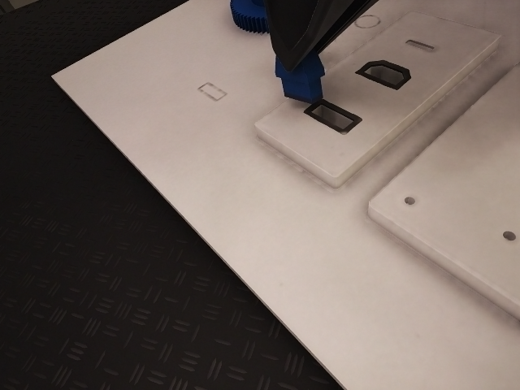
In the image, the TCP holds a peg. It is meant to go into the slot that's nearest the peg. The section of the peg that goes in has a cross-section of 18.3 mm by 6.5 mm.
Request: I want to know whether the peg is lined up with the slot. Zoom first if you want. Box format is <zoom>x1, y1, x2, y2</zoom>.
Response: <zoom>220, 20, 370, 170</zoom>
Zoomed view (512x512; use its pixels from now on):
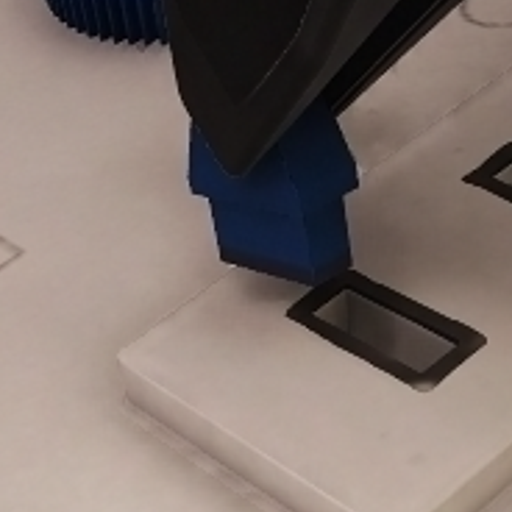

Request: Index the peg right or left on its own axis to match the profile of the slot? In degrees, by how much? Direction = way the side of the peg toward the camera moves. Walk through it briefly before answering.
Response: Across its lower end, its midline runs from (265, 273) to (303, 253)
Matched to the slot, that would run from (266, 273) to (302, 253)
So it's rolled about 2° left
Answer: Right, 2°

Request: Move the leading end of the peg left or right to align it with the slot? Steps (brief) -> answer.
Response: Lower end at (284, 263), slot at (382, 326)
Gap along the axis ≈ 7.4 mm
Pushed straight in, it lands at (289, 309)
Its miss has a component of 91.8 px left
Scale that way ≈ 7.83 px/mm
Offset = 91.8 / 7.83 = 11.7 mm
Answer: Right

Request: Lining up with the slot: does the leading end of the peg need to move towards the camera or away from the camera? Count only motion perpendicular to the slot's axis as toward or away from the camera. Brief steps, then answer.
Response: Lower end at (284, 263), slot at (382, 326)
Gap along the axis ≈ 7.4 mm
Pushed straight in, it lands at (289, 309)
Its miss has a component of 26.4 px away from the camera
Scale that way ≈ 5.06 px/mm
Offset = 26.4 / 5.06 = 5.2 mm
Answer: Towards

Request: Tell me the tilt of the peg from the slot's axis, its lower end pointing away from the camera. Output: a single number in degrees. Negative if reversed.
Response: -15

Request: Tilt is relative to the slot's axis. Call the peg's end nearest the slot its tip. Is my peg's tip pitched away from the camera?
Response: No.

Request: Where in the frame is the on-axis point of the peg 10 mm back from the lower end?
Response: (271, 186)

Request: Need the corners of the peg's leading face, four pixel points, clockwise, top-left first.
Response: (220, 261), (257, 241), (353, 265), (315, 287)

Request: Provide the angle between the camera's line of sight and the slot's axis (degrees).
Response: 50°

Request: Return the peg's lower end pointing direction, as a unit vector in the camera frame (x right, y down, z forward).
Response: [0.23, 0.78, 0.58]

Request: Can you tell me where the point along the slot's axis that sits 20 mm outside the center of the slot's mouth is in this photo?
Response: (378, 191)

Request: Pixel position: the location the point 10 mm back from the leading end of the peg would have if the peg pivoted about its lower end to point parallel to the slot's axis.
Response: (277, 195)

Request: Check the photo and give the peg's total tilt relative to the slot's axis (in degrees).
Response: 15°
